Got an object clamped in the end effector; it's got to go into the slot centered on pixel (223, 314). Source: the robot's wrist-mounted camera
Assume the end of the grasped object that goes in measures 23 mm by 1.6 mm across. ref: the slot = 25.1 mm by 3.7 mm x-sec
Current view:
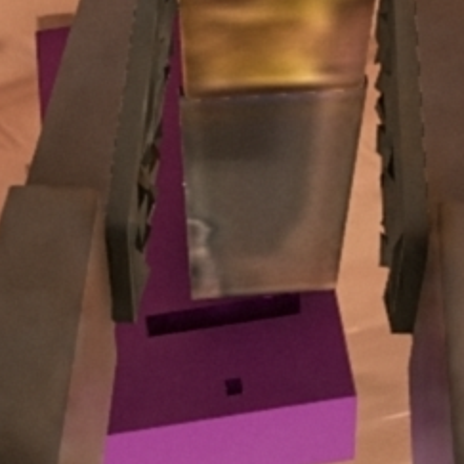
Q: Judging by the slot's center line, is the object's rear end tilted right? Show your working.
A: Leading end at (264, 289)
50 mm back along its center line: (271, 135)
If it were straight, that would be at (249, 129)
The difference has a component of 21.1 px right
At about 7.8 px/mm, that's 21.1 / 7.8 = 2.7 mm
Its rear end leans asin(2.7 / 50) = 3° that way, so its leading end points left
Answer: Yes

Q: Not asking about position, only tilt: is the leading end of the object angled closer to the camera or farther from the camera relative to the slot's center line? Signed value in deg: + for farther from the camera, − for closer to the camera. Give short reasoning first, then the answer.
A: If it were straight, the object would be seen about 24° from end-on
It's seen about 23° from end-on
Its rear end leans 24 - 23 = 1° closer to the camera, so its leading end points farther from the camera
Answer: 1

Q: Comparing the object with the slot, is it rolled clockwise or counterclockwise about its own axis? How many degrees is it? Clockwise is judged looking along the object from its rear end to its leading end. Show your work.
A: Across its leading end, its midline runs from (193, 294) to (334, 284)
Matched to the slot, that would run from (193, 299) to (333, 280)
So it's rolled about 4° clockwise
Answer: Clockwise, 4°

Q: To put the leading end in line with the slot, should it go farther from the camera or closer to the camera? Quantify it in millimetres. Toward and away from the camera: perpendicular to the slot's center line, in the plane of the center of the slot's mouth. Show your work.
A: Leading end at (264, 289), slot at (223, 314)
Gap along the axis ≈ 3.9 mm
Pushed straight in, it lands at (264, 299)
Its miss has a component of 9.4 px farther from the camera
Scale that way ≈ 5.93 px/mm
Offset = 9.4 / 5.93 = 1.6 mm
Answer: Closer, 1.6 mm
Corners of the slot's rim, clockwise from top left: (144, 315), (299, 291), (302, 313), (146, 337)
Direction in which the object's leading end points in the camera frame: [0.00, 0.58, 0.81]
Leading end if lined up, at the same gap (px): (221, 304)
